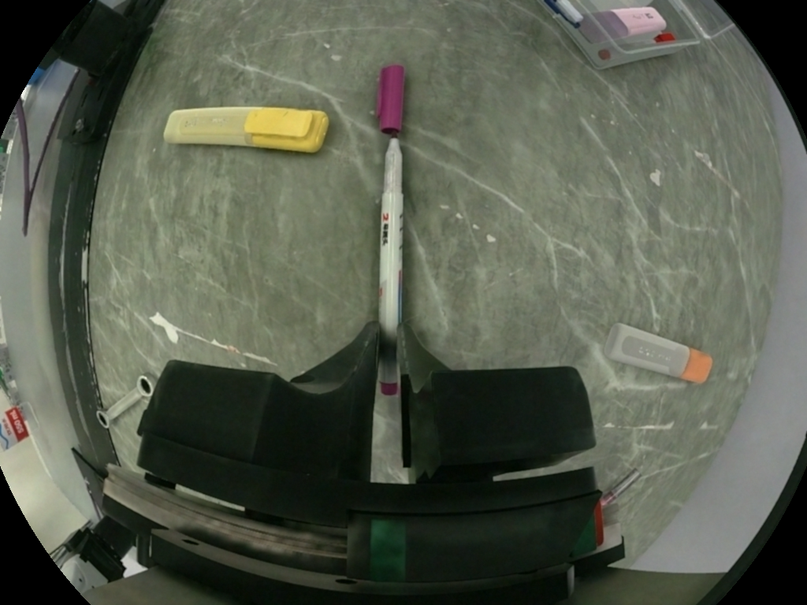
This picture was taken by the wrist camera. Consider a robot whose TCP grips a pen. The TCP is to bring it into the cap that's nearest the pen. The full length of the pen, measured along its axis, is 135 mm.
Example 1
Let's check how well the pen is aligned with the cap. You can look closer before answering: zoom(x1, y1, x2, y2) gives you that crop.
zoom(330, 110, 430, 210)
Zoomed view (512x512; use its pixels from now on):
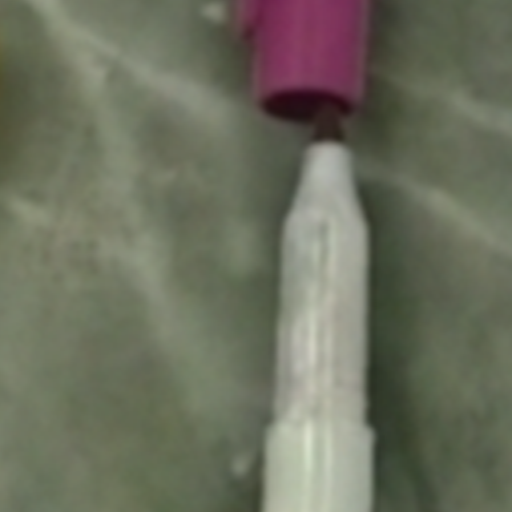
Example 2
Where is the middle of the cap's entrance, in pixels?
[306, 106]
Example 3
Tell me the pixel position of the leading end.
[329, 103]
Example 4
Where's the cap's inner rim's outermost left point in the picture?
[260, 105]
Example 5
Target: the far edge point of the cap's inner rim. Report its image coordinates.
[306, 122]
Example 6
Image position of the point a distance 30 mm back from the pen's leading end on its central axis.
[320, 380]
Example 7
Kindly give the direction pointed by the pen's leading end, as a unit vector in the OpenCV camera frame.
[0.02, -0.99, -0.12]
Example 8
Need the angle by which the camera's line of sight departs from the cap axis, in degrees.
68 deg
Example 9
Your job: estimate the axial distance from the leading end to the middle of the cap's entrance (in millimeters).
1 mm
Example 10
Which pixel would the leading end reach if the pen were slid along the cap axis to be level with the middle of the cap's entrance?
[329, 91]
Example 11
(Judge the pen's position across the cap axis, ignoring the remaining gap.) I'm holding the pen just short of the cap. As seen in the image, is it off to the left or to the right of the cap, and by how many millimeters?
To the right, 2 mm
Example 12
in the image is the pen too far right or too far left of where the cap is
too far right
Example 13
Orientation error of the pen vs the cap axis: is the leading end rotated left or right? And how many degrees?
left, 1 deg
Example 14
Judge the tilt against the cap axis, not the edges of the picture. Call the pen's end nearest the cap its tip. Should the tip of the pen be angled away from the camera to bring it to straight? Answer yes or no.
no
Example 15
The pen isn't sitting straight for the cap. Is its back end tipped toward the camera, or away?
Toward
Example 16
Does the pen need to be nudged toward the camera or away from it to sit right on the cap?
Away from it
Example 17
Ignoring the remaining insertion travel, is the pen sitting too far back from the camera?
No.
